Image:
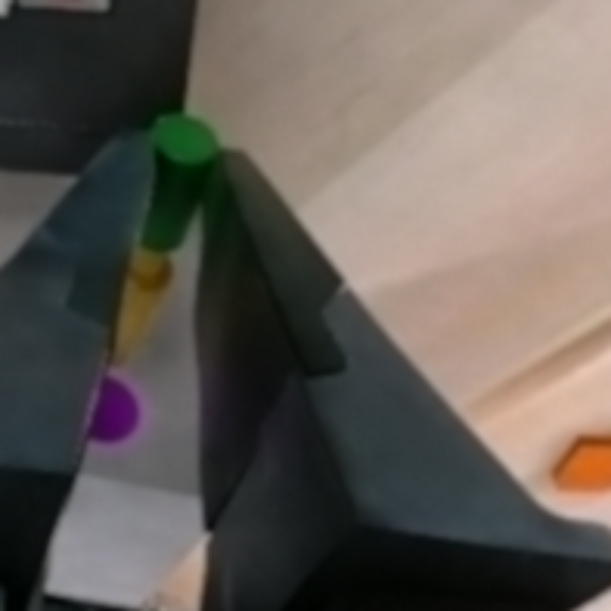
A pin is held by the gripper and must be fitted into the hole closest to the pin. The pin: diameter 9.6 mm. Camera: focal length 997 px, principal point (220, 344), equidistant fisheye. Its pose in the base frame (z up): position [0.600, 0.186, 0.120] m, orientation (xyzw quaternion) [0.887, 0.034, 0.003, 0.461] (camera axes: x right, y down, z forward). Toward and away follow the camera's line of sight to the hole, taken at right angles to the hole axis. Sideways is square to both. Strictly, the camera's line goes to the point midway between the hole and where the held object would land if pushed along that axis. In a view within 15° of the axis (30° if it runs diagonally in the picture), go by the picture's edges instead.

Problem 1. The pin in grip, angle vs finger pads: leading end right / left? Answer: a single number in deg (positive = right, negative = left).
0
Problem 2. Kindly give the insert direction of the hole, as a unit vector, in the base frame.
[-0.30, -0.95, 0.00]
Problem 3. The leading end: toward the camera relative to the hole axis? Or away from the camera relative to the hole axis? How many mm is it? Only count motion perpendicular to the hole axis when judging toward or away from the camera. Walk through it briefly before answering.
Leading end at (114, 363), hole at (101, 408)
Gap along the axis ≈ 0.8 mm
Pushed straight in, it lands at (113, 365)
Its miss has a component of 42.8 px away from the camera
Scale that way ≈ 4.68 px/mm
Offset = 42.8 / 4.68 = 9.1 mm
Answer: away, 9.1 mm
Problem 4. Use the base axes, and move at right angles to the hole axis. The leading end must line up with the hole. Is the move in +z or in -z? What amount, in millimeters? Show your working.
Move right ≈ 1.8 mm, along [0.90, -0.29, 0.33]
Move away from the camera ≈ -9.1 mm, along [0.31, -0.10, -0.94]
z: 1.8 × 0.33 + -9.1 × -0.94 = 9.1 mm
Answer: +z, 9.1 mm
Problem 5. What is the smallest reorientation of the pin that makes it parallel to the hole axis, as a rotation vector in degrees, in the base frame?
[1, 0, -7]
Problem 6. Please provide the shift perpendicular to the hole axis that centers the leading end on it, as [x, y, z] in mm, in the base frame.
[-1.2, 0.4, 9.2]
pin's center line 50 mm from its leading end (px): (177, 166)
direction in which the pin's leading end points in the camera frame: [-0.25, 0.56, 0.79]
